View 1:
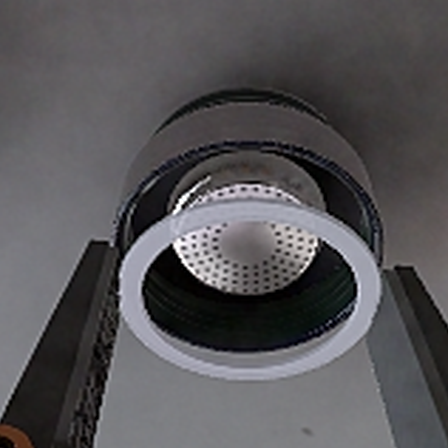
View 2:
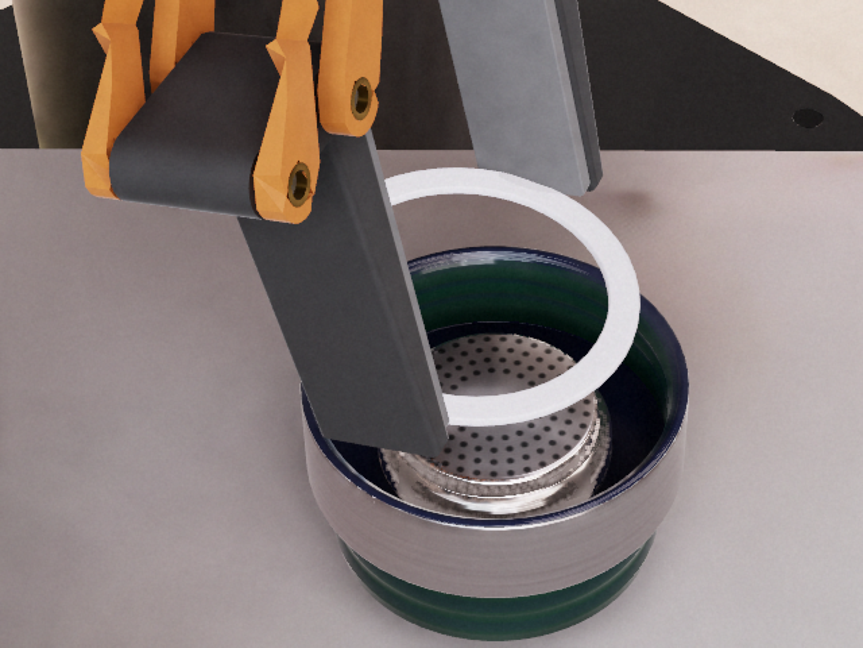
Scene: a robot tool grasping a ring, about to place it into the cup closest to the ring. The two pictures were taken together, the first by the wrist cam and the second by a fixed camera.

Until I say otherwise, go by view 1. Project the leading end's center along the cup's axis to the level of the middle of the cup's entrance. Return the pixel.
(247, 244)
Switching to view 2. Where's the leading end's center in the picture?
(466, 294)
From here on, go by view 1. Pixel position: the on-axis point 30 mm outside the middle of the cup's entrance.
(250, 347)
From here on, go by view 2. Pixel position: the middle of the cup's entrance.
(494, 377)
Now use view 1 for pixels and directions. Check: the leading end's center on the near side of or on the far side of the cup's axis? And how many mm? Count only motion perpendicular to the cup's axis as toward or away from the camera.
near side, 4.7 mm
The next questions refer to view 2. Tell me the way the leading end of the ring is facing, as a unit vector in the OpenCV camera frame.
[-0.06, 0.67, 0.74]
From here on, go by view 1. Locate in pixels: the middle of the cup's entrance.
(247, 259)
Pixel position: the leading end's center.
(249, 296)
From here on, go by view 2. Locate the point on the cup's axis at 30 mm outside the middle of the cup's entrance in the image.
(493, 251)
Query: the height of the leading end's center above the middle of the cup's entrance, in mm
18.9 mm
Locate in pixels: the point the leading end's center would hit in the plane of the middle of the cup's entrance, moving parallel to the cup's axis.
(468, 371)
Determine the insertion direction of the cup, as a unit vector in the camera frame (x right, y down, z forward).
[0.02, 0.71, 0.70]
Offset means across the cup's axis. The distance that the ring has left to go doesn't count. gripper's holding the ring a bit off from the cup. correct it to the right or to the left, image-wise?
to the right
